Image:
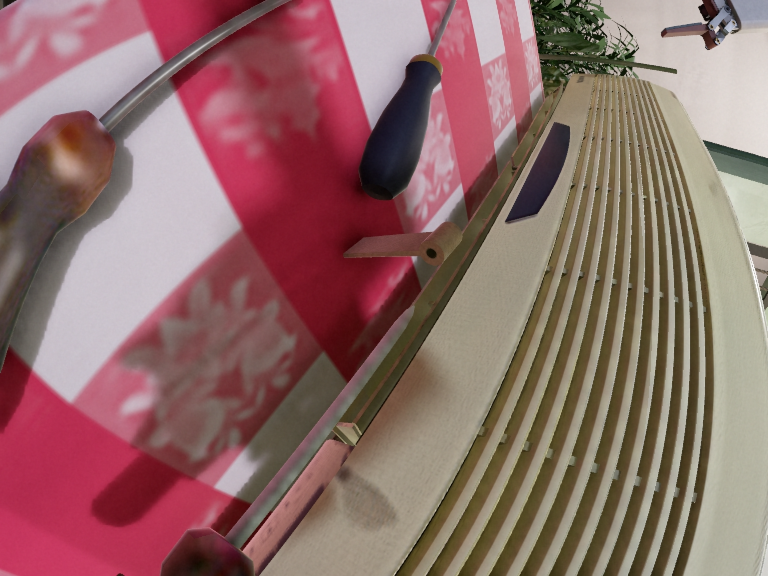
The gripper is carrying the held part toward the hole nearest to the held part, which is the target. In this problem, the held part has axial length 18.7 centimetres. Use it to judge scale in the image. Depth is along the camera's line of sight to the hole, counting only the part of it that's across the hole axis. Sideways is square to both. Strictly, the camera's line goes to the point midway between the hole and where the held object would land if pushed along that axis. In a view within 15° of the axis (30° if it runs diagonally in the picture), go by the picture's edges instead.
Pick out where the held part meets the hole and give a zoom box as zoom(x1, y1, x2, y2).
zoom(330, 220, 500, 390)
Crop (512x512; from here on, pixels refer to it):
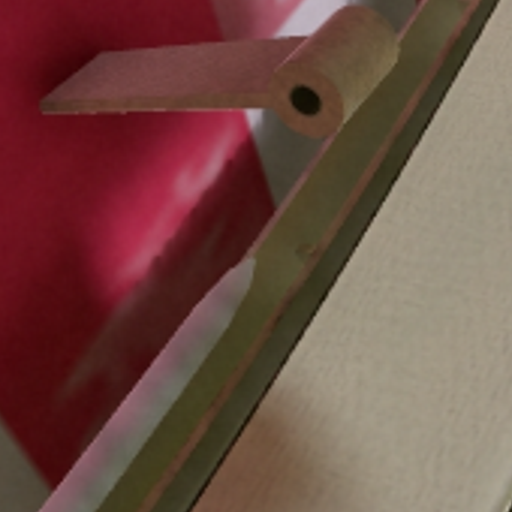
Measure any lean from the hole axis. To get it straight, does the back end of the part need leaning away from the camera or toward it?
Away from the camera
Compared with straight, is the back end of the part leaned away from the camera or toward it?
Toward the camera
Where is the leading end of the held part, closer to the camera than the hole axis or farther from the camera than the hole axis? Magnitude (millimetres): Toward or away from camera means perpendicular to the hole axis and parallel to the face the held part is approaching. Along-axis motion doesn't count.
farther, 1.0 mm
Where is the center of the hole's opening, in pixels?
(305, 100)
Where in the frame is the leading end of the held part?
(253, 259)
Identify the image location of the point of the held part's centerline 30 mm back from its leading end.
(140, 414)
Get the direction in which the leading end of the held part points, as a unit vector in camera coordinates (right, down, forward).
[0.47, -0.53, 0.70]
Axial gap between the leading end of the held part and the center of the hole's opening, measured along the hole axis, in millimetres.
28.0 mm
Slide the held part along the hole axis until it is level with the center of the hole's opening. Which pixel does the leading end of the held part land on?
(349, 146)
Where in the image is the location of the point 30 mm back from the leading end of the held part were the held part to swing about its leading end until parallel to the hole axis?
(117, 415)
